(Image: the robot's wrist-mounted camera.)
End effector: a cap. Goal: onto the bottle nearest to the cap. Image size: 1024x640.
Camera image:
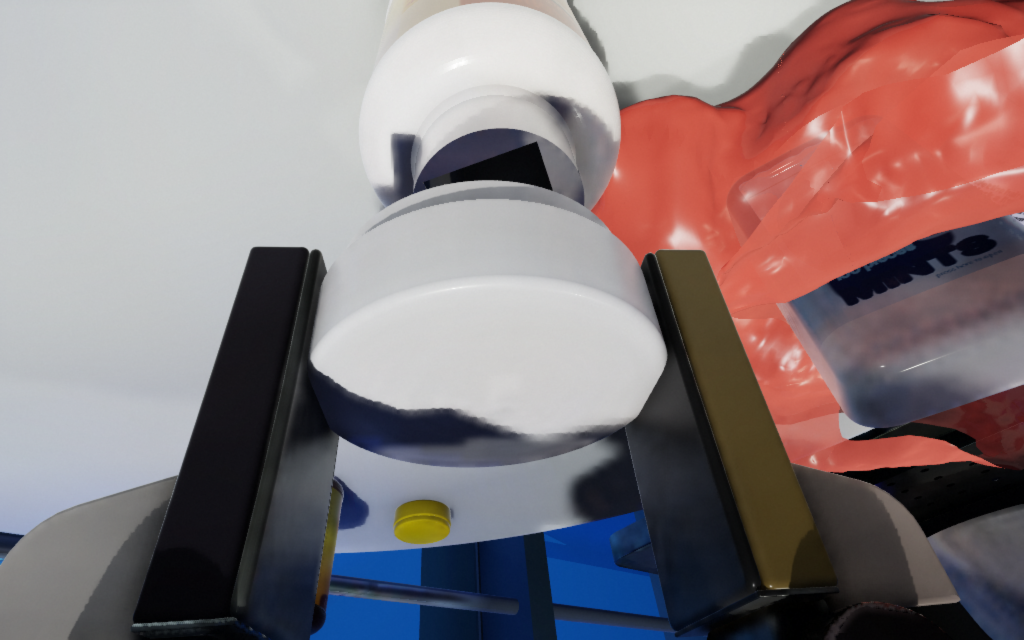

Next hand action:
Swing the cap's rear end 7° toward the camera, pivoting on its leading end. Shift the cap 4 mm right and 9 mm away from the camera. Then guide it straight on.
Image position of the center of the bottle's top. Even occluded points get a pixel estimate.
[499, 210]
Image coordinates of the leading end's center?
[483, 294]
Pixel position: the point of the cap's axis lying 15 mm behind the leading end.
[490, 395]
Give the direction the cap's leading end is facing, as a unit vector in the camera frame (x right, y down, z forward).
[-0.08, -0.79, 0.60]
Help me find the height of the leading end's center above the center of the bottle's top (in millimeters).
33 mm
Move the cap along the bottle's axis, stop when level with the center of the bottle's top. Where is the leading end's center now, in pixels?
[475, 166]
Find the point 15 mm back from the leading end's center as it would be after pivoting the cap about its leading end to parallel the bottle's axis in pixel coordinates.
[490, 385]
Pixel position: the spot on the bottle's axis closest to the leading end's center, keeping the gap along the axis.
[514, 339]
